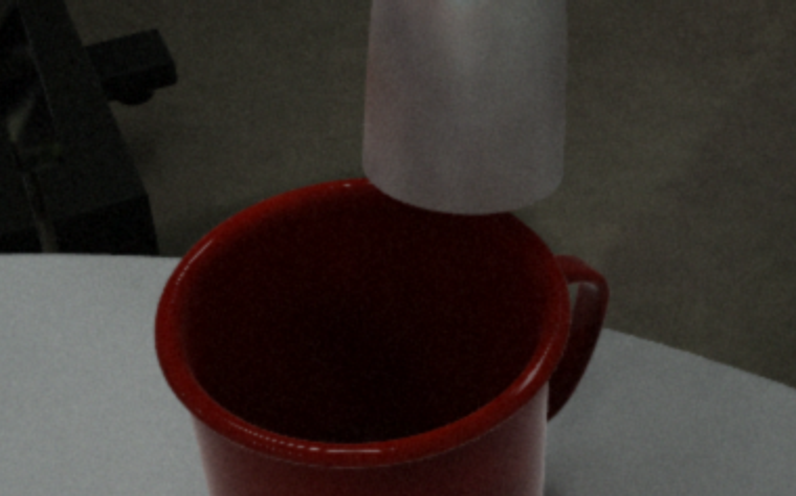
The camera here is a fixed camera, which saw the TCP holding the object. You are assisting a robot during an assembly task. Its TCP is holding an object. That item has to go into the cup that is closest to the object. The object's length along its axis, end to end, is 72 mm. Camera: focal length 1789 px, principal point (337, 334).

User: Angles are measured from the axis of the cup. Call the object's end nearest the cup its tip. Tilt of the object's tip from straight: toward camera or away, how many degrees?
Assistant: Toward, 11°
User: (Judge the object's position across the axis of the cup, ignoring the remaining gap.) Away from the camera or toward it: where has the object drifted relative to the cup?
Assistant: Away from it
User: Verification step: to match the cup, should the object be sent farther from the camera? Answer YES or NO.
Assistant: NO
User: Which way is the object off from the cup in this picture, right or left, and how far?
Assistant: Right, 24.7 mm
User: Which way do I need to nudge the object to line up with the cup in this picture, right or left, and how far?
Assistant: Left, 24.7 mm
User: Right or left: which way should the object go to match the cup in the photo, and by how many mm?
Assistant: Left, 24.7 mm
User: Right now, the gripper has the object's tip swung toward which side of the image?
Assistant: Left
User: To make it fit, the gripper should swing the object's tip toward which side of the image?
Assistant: Right
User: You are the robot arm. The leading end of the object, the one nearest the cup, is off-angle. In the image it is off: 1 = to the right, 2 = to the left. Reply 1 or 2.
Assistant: 2
